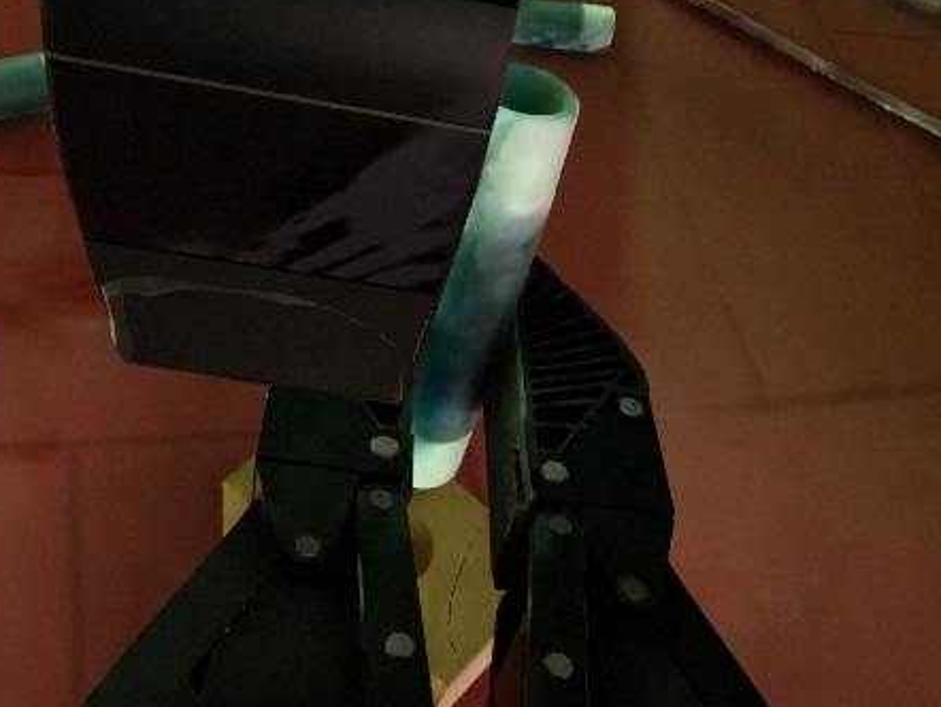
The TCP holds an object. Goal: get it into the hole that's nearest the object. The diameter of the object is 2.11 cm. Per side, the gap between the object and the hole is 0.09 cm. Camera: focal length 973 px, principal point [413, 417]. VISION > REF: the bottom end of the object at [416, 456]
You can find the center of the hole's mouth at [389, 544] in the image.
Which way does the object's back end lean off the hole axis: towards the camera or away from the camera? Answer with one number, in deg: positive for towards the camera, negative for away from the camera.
-10

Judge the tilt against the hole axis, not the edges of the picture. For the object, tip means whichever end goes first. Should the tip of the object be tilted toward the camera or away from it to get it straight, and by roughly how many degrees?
Away from the camera, 10°

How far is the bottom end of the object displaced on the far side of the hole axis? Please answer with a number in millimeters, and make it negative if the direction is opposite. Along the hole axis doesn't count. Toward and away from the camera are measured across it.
6.4

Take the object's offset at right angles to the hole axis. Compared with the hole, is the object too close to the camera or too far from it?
Too far

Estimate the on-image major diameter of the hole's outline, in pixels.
89

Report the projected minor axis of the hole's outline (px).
80

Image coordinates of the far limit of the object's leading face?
[425, 427]

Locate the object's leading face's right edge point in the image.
[457, 469]

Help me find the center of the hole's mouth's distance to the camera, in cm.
25.1 cm

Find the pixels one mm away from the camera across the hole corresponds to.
3.5

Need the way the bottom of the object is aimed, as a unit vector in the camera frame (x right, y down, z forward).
[-0.18, 0.68, 0.71]

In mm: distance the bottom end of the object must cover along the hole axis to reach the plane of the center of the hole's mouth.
33.7 mm

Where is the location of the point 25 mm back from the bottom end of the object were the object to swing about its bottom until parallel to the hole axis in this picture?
[435, 395]

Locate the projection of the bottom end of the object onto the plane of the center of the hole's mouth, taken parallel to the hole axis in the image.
[396, 523]

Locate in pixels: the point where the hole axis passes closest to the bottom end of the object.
[409, 479]

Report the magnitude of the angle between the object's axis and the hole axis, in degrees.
10
